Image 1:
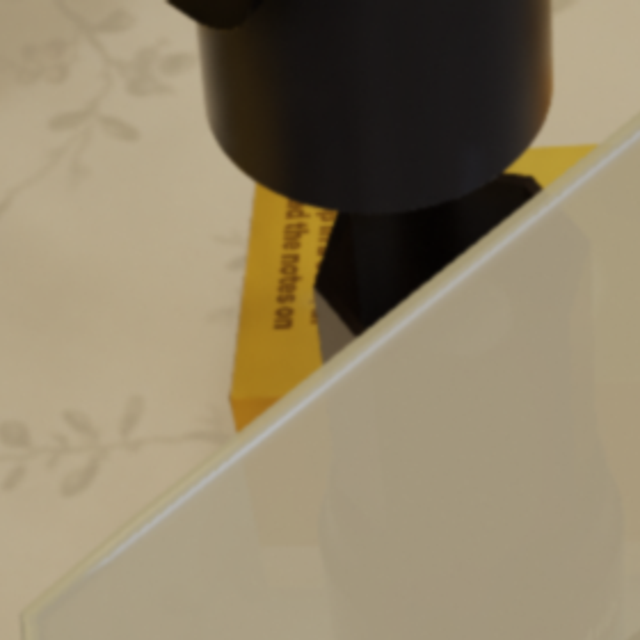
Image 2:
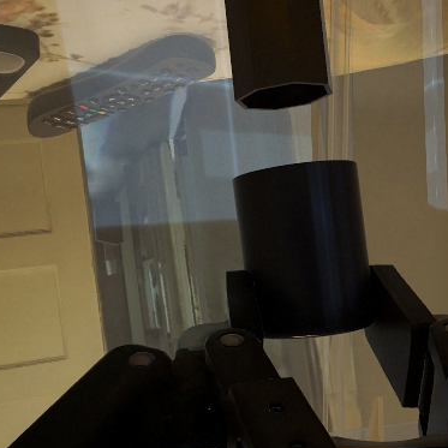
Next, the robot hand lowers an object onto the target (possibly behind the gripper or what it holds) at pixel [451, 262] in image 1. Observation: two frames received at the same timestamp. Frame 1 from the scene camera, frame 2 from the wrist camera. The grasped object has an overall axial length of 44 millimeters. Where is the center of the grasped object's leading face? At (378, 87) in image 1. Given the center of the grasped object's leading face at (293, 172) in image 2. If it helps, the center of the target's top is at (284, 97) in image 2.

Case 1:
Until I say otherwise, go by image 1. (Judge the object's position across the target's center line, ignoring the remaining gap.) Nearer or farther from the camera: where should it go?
nearer

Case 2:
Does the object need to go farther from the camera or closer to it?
Closer to the camera, by 3.2 mm.

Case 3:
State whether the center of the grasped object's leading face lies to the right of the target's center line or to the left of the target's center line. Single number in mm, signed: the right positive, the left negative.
-6.0

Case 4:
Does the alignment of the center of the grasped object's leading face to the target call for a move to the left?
no

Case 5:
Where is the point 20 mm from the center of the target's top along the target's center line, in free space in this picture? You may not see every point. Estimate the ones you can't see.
(441, 127)

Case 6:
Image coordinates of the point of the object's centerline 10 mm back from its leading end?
(373, 13)

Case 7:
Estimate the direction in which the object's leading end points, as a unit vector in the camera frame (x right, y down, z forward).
[0.06, 0.62, 0.79]

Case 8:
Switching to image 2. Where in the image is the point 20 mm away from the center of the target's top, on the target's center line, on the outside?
(291, 165)

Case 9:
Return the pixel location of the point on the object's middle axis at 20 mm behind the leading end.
(302, 243)

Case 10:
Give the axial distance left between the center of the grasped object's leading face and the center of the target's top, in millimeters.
23.0

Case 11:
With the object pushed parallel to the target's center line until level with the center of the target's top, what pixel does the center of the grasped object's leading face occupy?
(284, 90)

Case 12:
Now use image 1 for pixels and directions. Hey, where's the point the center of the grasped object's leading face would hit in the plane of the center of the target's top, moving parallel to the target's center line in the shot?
(391, 244)
